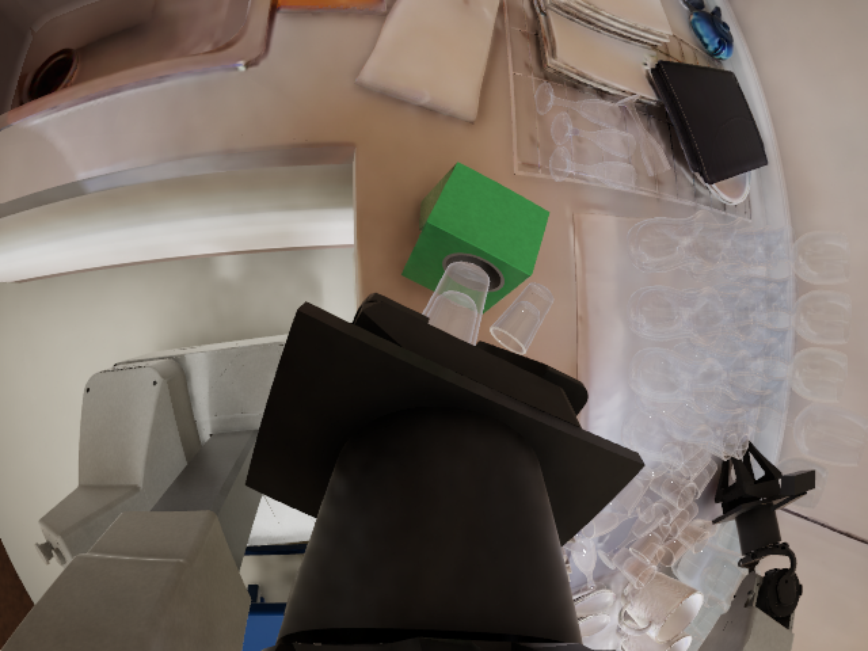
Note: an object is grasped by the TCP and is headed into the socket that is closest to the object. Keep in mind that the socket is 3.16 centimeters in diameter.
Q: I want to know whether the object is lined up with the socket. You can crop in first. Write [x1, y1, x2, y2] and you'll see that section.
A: [390, 210, 540, 360]
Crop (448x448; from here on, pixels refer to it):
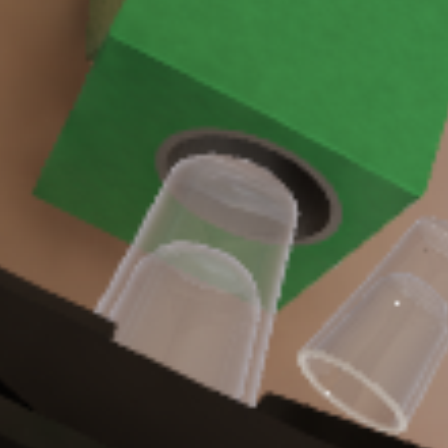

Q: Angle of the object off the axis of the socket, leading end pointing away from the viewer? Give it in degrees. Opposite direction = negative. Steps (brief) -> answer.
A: Leading end at [234, 194]
30 mm back along its center line: [181, 333]
If it were straight, that would be at [176, 337]
The difference has a component of 5.0 px toward the viewer
At about 2.28 px/mm, that's 5.0 / 2.28 = 2.2 mm
Its rear end leans asin(2.2 / 30) = 4° that way, so its leading end points away from the viewer
Answer: +4

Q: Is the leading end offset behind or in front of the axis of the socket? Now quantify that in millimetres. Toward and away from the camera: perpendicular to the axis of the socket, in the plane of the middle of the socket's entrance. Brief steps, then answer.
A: Leading end at [234, 194], socket at [247, 190]
Gap along the axis ≈ 2.2 mm
Pushed straight in, it lands at [238, 185]
Its miss has a component of 1.4 px toward the viewer
Scale that way ≈ 2.79 px/mm
Offset = 1.4 / 2.79 = 0.5 mm
Answer: in front, 0.5 mm

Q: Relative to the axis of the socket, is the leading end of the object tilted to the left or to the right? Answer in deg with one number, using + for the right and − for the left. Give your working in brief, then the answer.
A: Leading end at [234, 194]
30 mm back along its center line: [181, 333]
If it were straight, that would be at [176, 337]
The difference has a component of 3.5 px to the right
At about 5.94 px/mm, that's 3.5 / 5.94 = 0.6 mm
Its rear end leans asin(0.6 / 30) = 1° that way, so its leading end points to the left
Answer: -1

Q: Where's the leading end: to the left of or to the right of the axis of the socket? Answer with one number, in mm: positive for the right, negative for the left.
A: -2.0

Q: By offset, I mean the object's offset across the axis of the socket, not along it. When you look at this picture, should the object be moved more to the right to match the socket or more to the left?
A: right
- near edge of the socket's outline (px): [265, 146]
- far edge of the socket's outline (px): [231, 228]
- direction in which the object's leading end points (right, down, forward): [0.34, -0.84, 0.43]
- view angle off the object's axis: 56°
